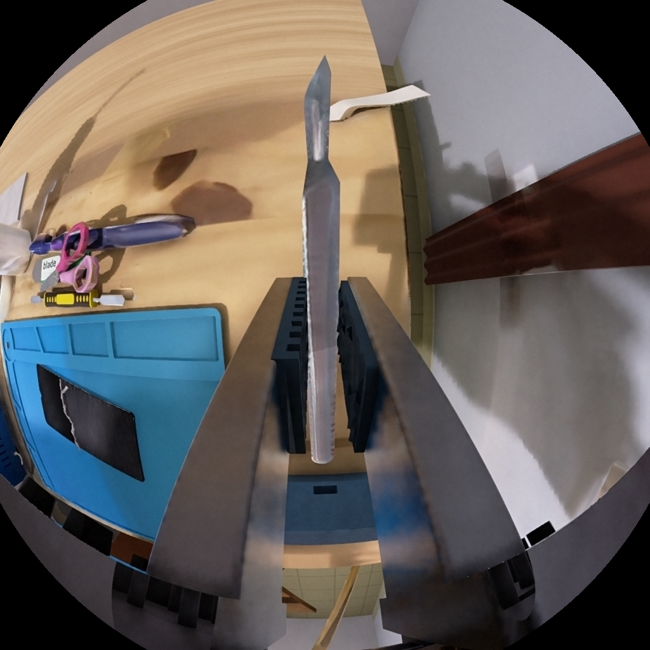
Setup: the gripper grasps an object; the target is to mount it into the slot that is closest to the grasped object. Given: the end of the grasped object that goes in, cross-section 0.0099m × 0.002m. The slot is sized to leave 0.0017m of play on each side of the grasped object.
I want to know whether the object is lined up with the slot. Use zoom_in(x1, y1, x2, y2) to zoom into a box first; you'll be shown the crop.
zoom_in(250, 390, 390, 530)
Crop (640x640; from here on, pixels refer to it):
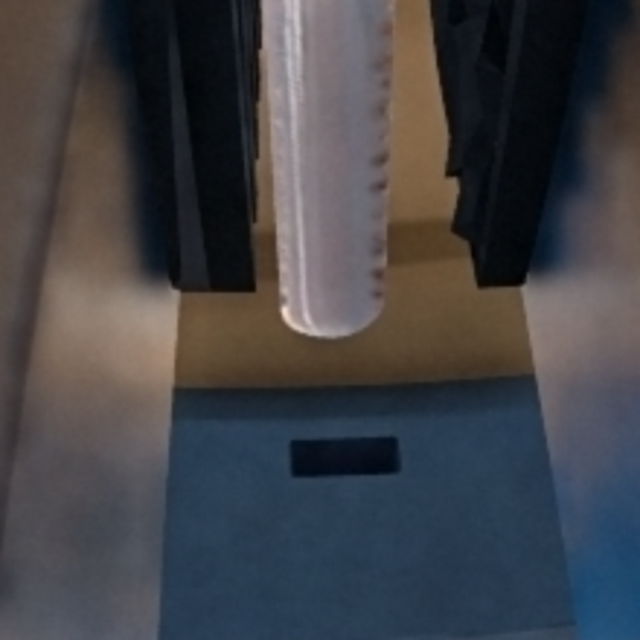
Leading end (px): (329, 331)
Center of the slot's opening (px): (344, 456)
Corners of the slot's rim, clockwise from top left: (288, 439), (398, 435), (401, 473), (289, 477)
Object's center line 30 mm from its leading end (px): (327, 122)
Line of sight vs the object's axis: 36°
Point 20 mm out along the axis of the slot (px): (344, 376)
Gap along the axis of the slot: 32.0 mm
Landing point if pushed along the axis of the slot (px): (331, 468)
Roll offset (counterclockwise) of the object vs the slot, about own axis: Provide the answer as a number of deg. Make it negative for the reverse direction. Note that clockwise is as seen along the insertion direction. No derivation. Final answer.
-1
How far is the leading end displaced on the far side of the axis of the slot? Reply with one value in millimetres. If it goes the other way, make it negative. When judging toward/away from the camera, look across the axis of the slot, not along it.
-1.7
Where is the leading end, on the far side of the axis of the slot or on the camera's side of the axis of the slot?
Camera's side
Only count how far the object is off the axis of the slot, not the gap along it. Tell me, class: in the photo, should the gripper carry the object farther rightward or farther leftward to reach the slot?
It should carry it farther rightward.
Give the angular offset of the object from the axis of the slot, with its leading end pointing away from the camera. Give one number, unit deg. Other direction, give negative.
-3
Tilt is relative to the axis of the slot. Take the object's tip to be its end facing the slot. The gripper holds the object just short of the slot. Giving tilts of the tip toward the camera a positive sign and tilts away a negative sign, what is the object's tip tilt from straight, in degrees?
+3°
